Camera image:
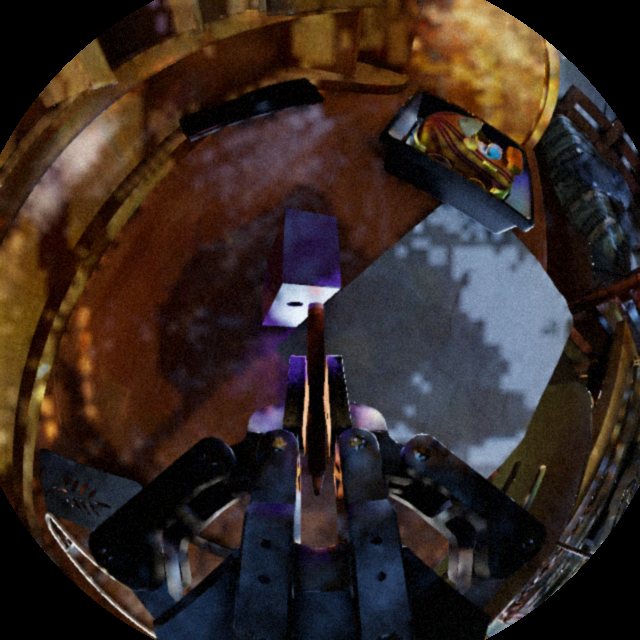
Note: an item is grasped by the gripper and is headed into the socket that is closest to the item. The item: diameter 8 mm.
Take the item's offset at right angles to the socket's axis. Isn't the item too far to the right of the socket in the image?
Yes

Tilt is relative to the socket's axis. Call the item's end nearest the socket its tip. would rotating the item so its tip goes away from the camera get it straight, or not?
no

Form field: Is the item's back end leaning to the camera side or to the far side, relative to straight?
The back end leans 5° to the camera side.

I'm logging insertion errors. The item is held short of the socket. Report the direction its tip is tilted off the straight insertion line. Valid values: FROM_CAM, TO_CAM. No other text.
FROM_CAM

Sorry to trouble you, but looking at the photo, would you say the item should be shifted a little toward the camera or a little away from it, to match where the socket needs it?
away

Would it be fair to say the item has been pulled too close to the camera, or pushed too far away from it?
pulled

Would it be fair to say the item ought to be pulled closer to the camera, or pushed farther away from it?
pushed
